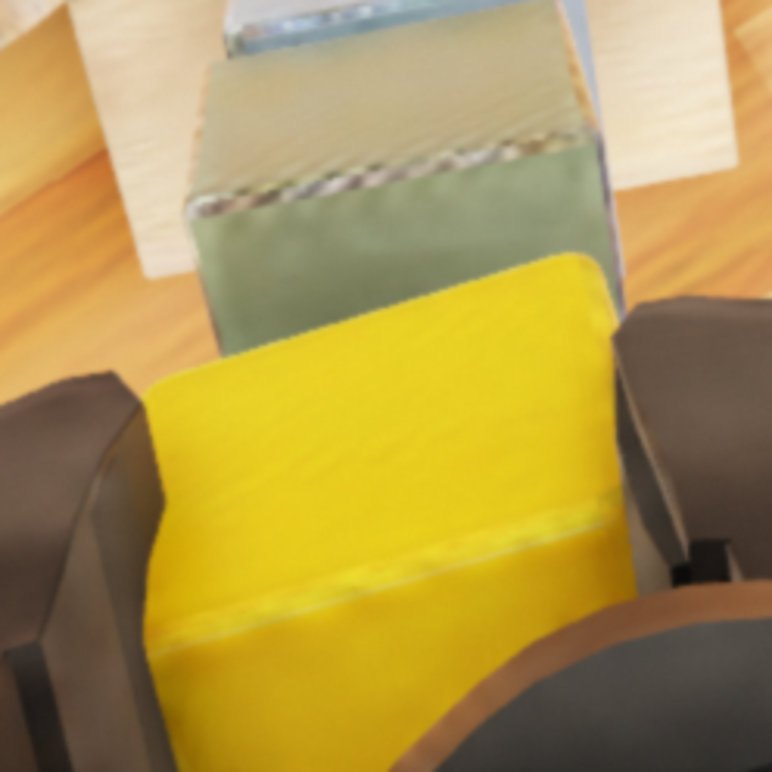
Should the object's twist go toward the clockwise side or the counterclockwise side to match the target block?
clockwise
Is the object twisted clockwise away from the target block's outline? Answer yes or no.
No
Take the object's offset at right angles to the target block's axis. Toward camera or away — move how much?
1.7 mm away from the camera.
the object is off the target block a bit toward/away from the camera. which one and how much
toward, 1.7 mm
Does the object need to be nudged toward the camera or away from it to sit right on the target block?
Away from it
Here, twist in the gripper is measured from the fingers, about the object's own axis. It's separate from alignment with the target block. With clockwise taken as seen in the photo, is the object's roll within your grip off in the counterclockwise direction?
Yes
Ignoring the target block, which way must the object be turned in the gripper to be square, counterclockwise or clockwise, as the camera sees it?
It must be turned clockwise in the gripper.
